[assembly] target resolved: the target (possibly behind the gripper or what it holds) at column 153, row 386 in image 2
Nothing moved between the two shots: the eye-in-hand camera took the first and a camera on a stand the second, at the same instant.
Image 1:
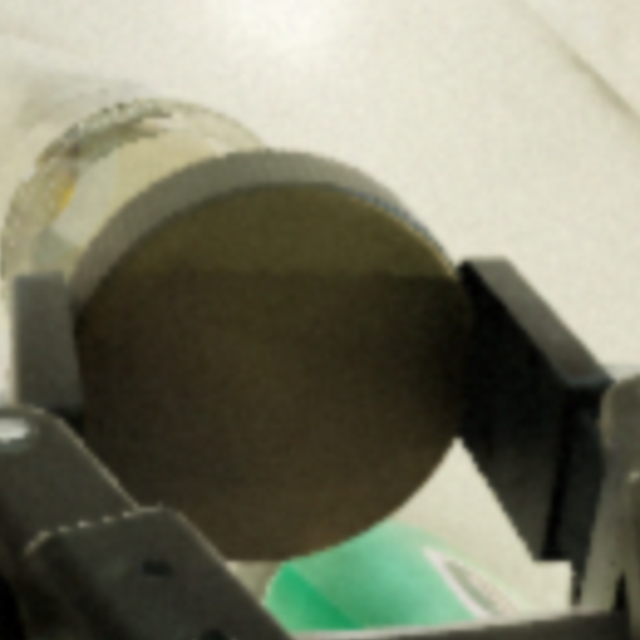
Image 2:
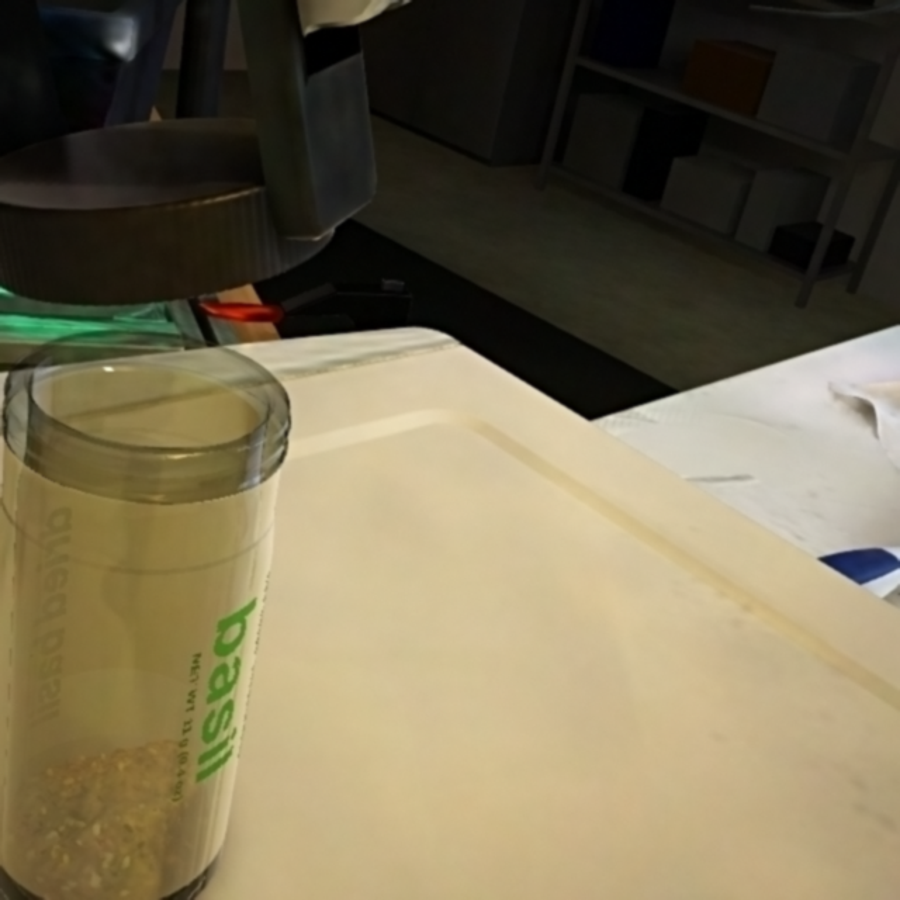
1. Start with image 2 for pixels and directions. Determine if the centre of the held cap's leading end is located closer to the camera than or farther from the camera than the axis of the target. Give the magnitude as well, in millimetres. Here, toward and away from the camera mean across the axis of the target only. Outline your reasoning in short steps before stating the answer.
Image 2: leading end at [164, 243], target at [153, 386]
Image 1: leading end at [256, 342], target at [169, 267]
Let g be the gap along the axis, d the offset away from image 2's camera, and s the offset to the right in image 2
s ≈ -0.4 mm
In image 2 it looks 21.6 mm out along the axis: 0.89 g + 0.45 d = 21.6
In image 1 it looks 14.3 mm out along the axis: 0.45 g - 0.83 d + 0.33 s = 14.3
Solving: g = 25.9 mm, d = -3.3 mm
Answer: Closer, 3.3 mm

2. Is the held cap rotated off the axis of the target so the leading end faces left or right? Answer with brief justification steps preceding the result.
Leading end at [164, 243]
10 mm back along its center line: [153, 178]
If it were straight, that would be at [171, 179]
The difference has a component of 17.8 px left
At about 7.05 px/mm, that's 17.8 / 7.05 = 2.5 mm
Its tail end leans asin(2.5 / 10) = 14° that way, so its leading end points right
Answer: Right

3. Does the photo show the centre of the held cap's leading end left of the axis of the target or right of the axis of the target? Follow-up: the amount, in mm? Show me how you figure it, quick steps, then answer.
Leading end at [164, 243], target at [153, 386]
Gap along the axis ≈ 25.8 mm
Pushed straight on, it lands at [150, 395]
Its miss has a component of 2.5 px left
Scale that way ≈ 6.37 px/mm
Offset = 2.5 / 6.37 = 0.4 mm
Answer: Left, 0.4 mm

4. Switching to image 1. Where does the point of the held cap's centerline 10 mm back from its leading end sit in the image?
[272, 377]

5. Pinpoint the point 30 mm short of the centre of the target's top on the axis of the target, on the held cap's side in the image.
[261, 330]

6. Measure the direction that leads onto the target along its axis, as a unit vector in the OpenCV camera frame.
[-0.31, -0.22, 0.93]

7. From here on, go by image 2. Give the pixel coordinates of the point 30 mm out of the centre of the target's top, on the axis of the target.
[170, 210]

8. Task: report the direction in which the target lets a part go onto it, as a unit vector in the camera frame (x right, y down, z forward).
[-0.20, 0.86, 0.46]

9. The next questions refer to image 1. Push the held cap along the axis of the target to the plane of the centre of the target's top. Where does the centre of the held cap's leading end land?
[178, 287]
